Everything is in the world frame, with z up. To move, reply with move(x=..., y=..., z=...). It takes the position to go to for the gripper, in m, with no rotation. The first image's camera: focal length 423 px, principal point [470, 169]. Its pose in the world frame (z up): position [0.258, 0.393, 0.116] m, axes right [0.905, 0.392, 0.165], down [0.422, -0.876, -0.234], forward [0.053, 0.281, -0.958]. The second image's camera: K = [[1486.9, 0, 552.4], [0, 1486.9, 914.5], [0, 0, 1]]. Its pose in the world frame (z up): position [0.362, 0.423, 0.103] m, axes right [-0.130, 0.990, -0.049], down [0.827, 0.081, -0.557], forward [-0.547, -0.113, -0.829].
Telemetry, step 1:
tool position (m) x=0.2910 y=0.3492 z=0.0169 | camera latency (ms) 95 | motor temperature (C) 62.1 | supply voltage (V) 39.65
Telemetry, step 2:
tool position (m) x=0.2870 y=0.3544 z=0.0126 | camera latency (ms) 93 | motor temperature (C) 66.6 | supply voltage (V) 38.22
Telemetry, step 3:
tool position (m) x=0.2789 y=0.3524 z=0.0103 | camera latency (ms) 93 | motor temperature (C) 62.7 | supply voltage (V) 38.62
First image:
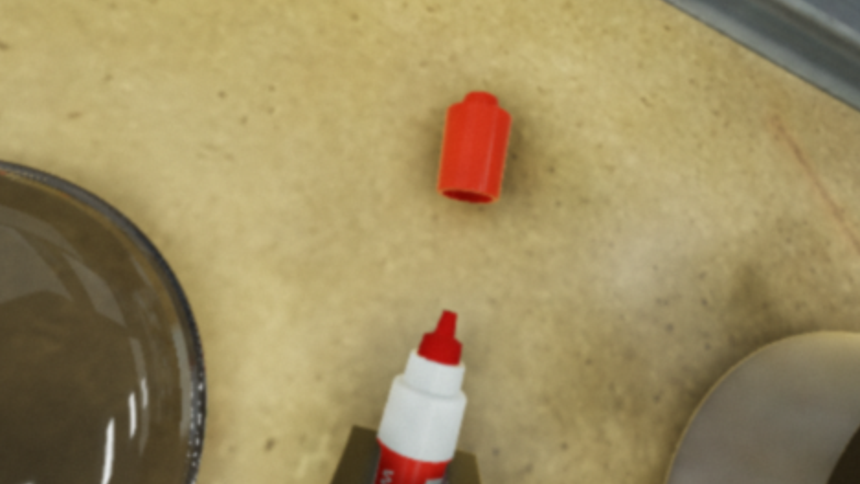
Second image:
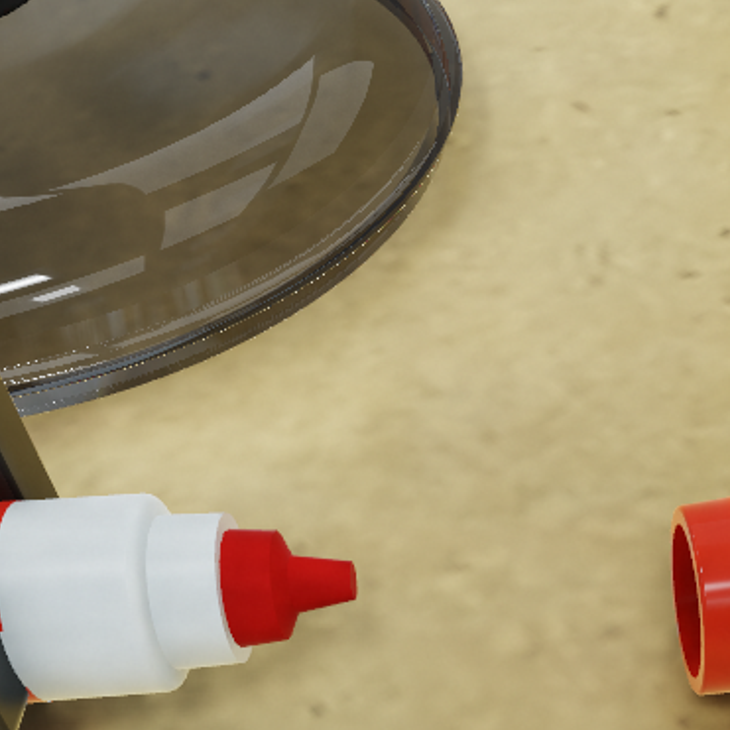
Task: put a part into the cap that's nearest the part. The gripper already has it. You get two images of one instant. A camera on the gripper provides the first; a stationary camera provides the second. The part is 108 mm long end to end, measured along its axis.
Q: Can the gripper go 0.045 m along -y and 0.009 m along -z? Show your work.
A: Now at x=0.2789 y=0.3524 z=0.0103
Move by x=0.0000 y=-0.0450 z=-0.0090
x: 0.2789 + 0.0000 = 0.2789
y: 0.3524 - 0.0450 = 0.3074
z: 0.0103 - 0.0090 = 0.0013
So: move(x=0.2789, y=0.3074, z=0.0013)

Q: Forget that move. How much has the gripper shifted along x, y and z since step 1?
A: x=-0.0121 y=0.0032 z=-0.0066
